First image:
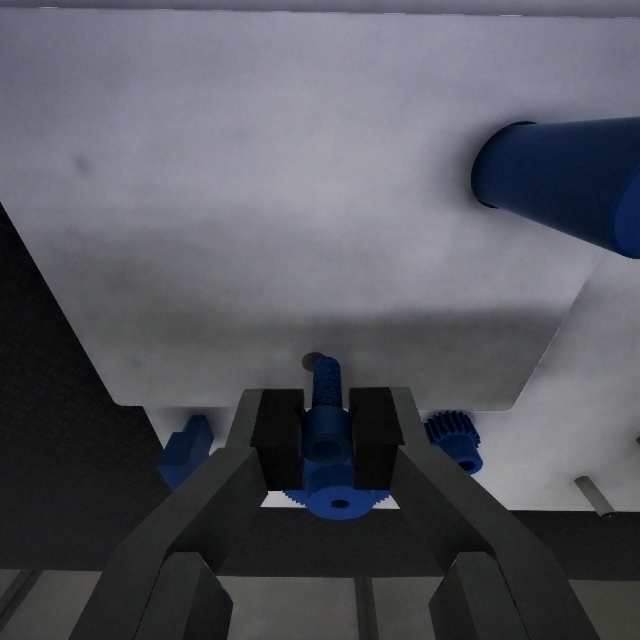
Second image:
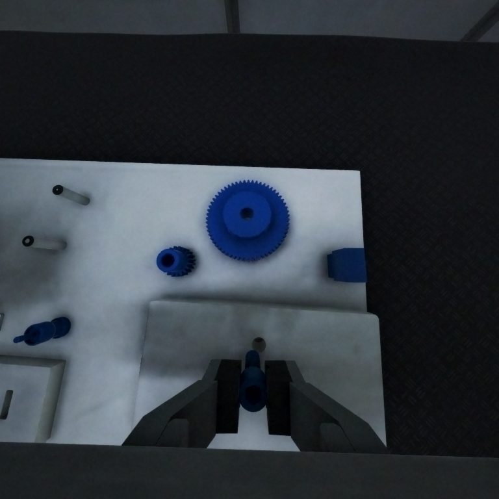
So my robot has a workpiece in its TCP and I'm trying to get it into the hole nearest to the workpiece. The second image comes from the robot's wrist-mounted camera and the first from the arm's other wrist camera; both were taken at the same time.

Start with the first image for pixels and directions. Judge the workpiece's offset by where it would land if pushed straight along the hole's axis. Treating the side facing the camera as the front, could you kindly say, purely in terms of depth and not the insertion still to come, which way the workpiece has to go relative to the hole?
Toward the back
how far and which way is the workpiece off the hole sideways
3.9 mm right
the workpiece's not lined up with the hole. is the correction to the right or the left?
to the left
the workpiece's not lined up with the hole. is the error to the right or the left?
to the right
